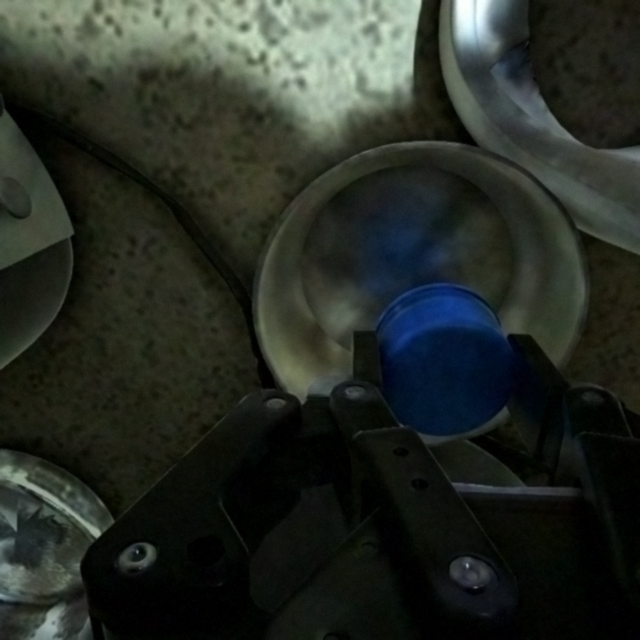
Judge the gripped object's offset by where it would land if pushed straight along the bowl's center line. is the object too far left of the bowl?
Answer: no

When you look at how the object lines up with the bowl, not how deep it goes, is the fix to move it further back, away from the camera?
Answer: No
